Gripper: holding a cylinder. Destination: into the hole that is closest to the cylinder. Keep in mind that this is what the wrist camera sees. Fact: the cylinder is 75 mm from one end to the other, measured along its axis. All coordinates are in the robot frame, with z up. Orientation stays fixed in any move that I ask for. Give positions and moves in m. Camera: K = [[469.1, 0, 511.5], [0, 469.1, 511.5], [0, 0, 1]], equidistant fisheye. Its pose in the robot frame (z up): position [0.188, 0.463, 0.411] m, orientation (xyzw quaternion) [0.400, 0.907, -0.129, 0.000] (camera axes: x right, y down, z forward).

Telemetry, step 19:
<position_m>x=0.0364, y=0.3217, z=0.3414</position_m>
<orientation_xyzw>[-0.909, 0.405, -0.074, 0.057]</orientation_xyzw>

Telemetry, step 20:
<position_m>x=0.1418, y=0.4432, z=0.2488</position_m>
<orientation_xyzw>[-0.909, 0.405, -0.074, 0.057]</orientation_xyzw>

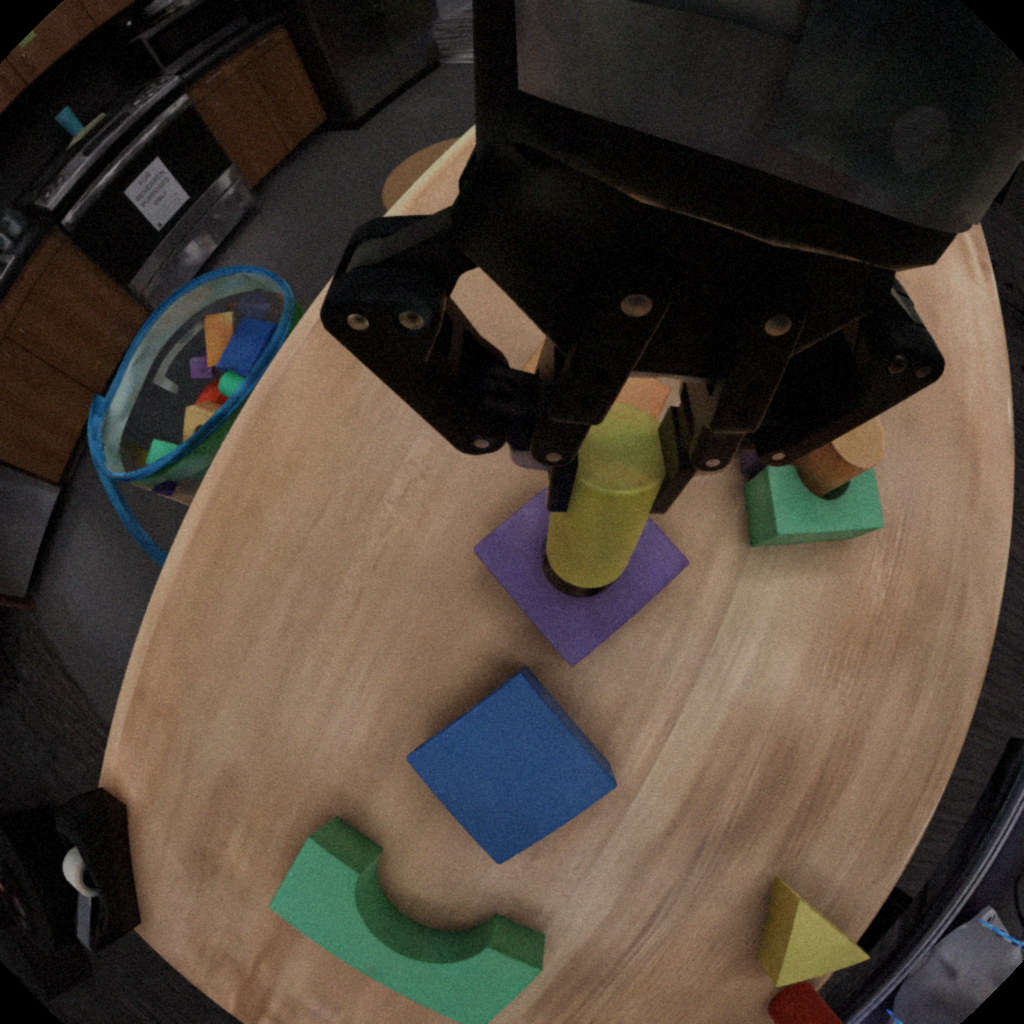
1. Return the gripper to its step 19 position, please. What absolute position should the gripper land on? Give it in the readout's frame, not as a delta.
x=0.0364, y=0.3217, z=0.3414
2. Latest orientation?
[-0.909, 0.405, -0.074, 0.057]
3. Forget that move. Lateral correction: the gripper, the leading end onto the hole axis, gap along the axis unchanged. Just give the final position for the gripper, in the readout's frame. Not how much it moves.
x=0.1445, y=0.4424, z=0.2488
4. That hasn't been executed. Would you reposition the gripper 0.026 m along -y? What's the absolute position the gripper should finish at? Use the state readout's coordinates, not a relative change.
x=0.1418, y=0.4172, z=0.2488
